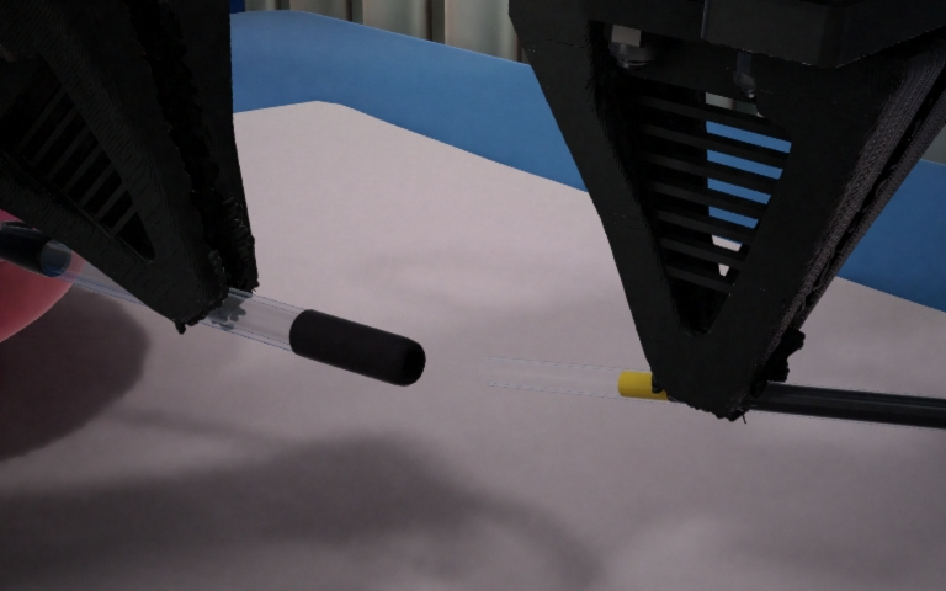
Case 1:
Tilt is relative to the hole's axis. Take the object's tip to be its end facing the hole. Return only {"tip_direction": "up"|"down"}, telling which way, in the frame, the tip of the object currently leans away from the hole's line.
{"tip_direction": "down"}

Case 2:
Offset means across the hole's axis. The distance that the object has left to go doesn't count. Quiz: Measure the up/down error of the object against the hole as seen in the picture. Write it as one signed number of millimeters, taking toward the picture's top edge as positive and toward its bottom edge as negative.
+3.5 mm

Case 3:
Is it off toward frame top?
Yes

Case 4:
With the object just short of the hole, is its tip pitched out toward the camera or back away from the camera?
Back away from the camera

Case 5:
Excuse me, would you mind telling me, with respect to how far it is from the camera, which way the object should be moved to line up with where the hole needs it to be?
Nearer the camera

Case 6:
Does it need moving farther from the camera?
No.

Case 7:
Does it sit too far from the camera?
Yes.
